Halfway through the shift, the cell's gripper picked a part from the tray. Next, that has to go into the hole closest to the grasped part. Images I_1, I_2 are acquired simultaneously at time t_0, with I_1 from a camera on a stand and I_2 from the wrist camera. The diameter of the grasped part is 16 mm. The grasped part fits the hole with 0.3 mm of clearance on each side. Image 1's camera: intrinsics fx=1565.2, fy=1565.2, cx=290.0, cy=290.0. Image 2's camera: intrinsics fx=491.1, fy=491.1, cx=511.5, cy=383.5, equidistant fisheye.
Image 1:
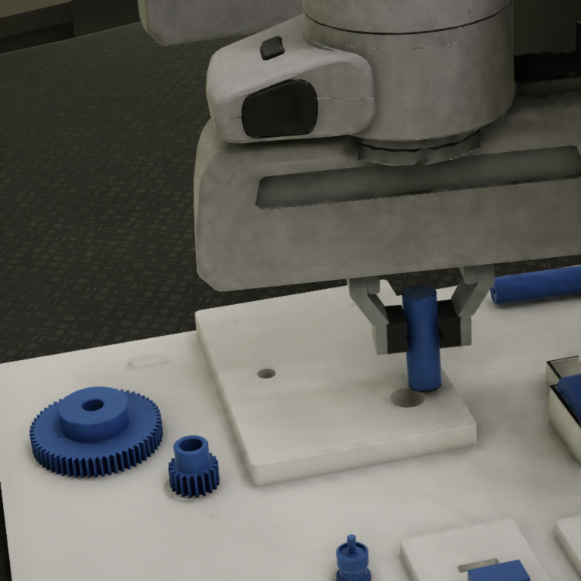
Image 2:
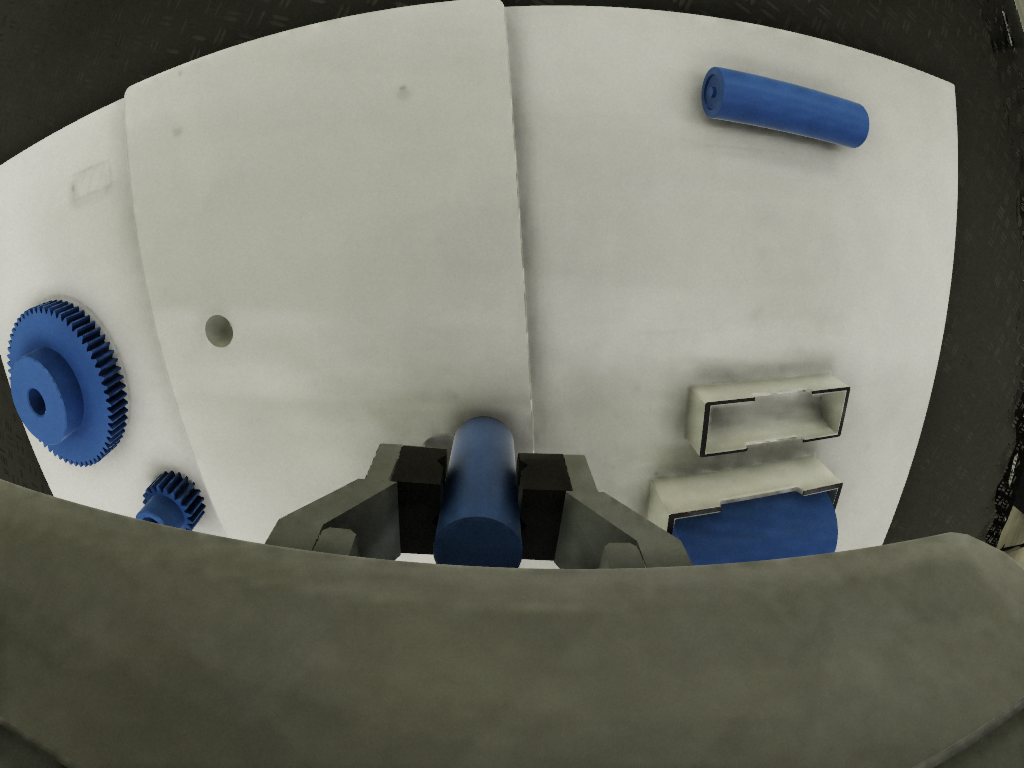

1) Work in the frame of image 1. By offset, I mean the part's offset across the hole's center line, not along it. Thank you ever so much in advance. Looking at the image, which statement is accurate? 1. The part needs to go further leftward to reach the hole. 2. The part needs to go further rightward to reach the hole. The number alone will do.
1
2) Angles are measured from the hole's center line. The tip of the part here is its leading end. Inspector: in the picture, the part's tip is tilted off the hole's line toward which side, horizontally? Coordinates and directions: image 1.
Right
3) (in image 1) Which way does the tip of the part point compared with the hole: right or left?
Right
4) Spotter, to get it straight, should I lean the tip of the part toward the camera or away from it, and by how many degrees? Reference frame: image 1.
Away from the camera, 4°
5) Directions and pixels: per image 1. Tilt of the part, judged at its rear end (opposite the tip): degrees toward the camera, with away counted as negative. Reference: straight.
-4°
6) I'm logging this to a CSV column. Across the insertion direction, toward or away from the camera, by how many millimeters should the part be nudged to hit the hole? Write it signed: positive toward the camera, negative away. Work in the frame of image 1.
8.2
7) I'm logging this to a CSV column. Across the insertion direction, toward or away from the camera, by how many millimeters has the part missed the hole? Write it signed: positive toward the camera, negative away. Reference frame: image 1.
-8.2
